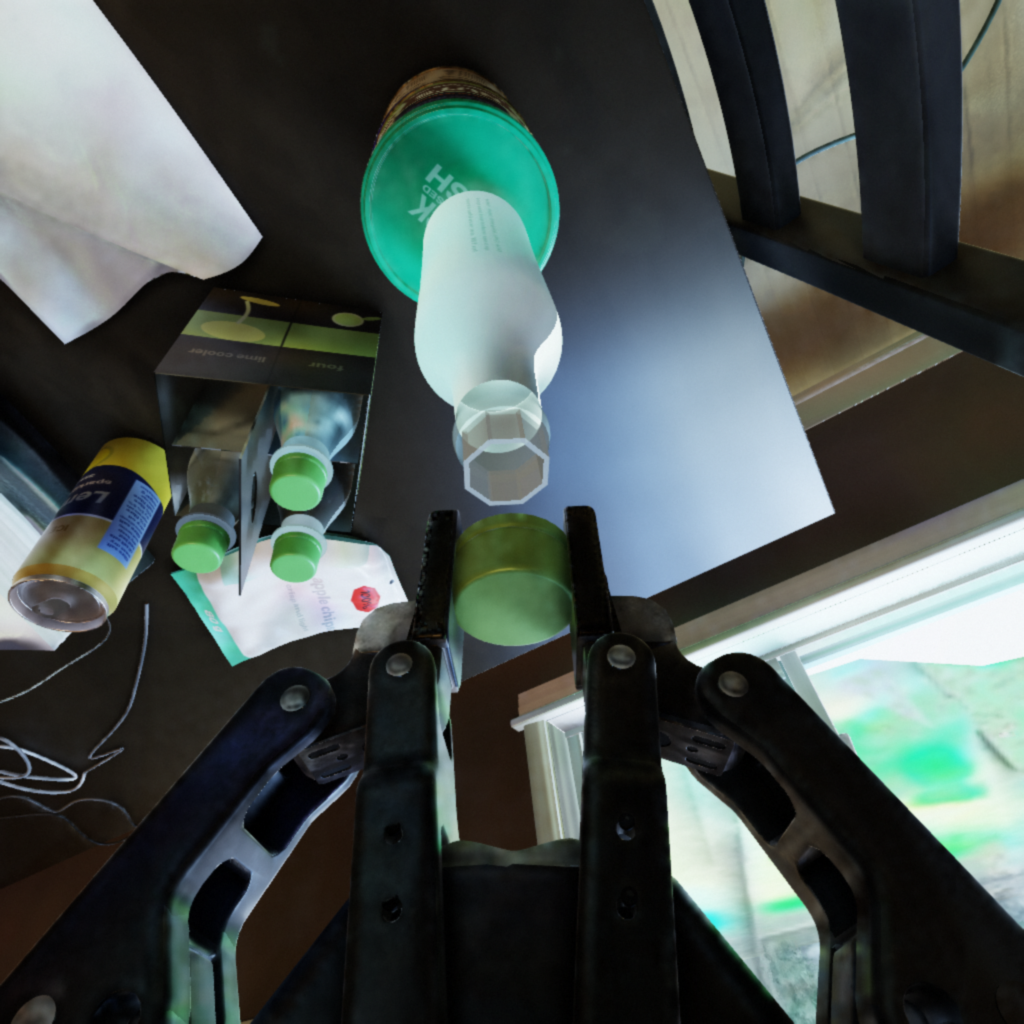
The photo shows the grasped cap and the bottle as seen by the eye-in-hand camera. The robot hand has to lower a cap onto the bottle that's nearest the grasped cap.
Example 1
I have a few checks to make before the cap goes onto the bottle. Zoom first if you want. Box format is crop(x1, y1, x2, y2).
crop(420, 390, 720, 690)
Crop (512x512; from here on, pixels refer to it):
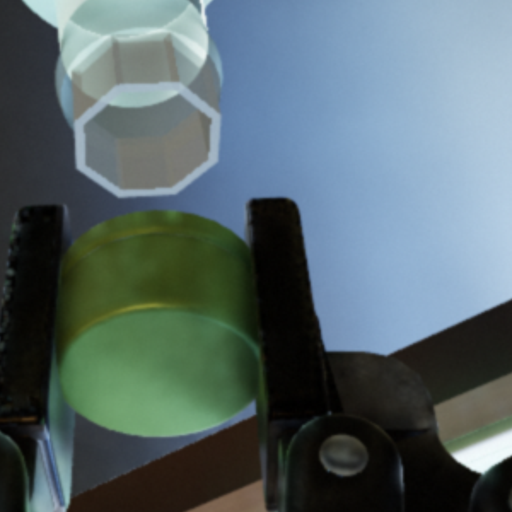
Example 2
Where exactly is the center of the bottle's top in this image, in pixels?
[147, 142]
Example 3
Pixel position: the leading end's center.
[158, 283]
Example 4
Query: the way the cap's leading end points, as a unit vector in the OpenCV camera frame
[-0.01, -0.68, 0.73]
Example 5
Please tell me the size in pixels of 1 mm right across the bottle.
7.0
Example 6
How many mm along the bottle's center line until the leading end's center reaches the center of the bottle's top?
19.3 mm
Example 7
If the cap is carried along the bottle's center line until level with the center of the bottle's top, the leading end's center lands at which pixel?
[146, 188]
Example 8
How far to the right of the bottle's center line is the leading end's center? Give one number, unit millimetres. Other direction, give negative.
-1.0
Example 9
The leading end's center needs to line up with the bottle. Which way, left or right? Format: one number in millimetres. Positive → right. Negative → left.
+1.0
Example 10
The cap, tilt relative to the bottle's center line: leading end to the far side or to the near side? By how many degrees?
0°
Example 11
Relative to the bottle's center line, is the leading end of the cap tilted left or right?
Right
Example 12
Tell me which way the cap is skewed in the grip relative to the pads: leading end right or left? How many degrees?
Left, 1°
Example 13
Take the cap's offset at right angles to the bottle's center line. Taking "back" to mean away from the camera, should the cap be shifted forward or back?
forward
